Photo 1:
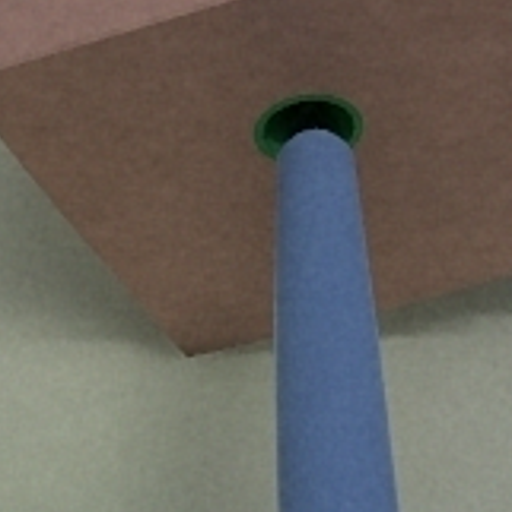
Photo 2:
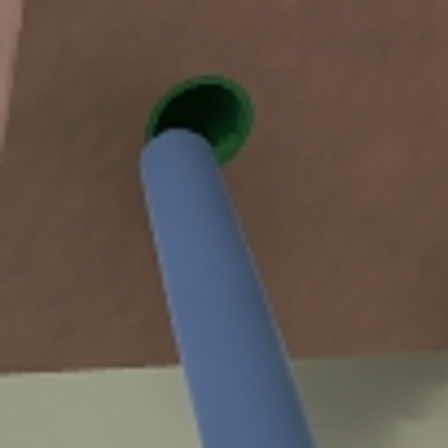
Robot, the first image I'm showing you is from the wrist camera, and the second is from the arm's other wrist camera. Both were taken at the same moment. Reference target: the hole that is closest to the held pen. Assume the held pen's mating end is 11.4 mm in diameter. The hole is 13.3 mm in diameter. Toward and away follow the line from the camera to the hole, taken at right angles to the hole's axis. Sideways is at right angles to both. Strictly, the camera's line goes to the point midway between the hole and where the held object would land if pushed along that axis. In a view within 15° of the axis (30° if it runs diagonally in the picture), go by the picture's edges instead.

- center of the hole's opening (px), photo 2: (200, 125)
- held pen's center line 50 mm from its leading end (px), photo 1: (335, 477)
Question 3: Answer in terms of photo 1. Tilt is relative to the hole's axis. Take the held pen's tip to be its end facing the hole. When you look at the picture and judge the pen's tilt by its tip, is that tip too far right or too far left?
The tip is too far right.
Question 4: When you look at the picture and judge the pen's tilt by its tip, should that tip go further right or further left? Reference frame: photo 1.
The tip should go further left.
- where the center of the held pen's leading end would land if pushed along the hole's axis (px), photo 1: (306, 93)
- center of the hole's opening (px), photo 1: (308, 131)
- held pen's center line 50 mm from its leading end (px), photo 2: (250, 416)
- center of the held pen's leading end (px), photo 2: (174, 154)
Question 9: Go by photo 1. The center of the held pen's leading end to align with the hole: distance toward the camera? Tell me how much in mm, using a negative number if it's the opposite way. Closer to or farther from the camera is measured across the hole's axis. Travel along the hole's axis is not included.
-8
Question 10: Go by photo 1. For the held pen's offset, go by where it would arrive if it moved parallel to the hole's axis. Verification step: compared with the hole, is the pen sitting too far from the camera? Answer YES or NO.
NO
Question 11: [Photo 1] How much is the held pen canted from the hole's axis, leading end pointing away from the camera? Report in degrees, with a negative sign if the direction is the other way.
+9
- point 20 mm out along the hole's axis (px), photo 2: (253, 207)
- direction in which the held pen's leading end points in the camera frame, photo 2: [-0.04, -0.41, 0.91]
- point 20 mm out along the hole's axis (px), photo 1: (326, 245)
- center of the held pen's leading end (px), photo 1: (315, 150)
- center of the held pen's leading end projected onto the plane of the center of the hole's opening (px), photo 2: (149, 113)
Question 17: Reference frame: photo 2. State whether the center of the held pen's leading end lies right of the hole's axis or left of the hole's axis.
left
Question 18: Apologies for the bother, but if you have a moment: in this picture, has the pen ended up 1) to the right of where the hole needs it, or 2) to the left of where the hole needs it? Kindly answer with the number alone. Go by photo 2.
2
